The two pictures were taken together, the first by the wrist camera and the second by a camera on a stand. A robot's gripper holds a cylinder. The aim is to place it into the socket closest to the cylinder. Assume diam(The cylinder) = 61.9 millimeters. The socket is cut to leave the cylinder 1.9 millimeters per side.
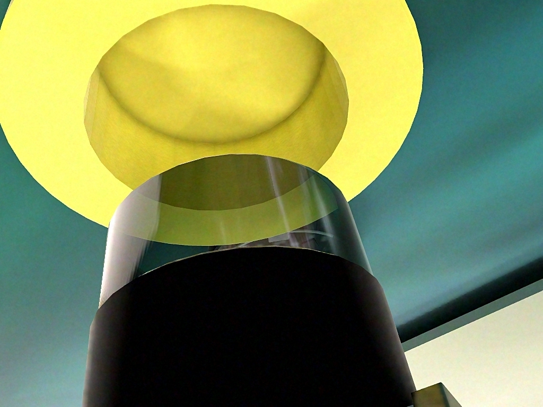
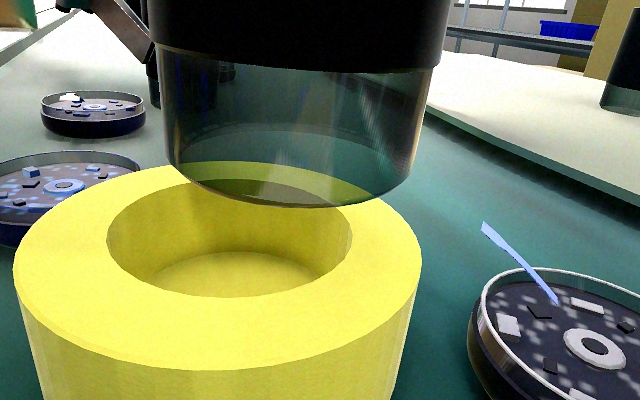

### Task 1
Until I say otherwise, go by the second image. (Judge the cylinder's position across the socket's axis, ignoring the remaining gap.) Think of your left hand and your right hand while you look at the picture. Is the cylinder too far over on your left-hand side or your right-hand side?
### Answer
It's too far over on the right-hand side.
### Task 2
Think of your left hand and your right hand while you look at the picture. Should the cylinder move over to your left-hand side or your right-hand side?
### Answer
It should move over to the left-hand side.
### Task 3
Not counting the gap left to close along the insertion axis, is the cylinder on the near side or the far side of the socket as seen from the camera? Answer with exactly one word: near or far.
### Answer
near
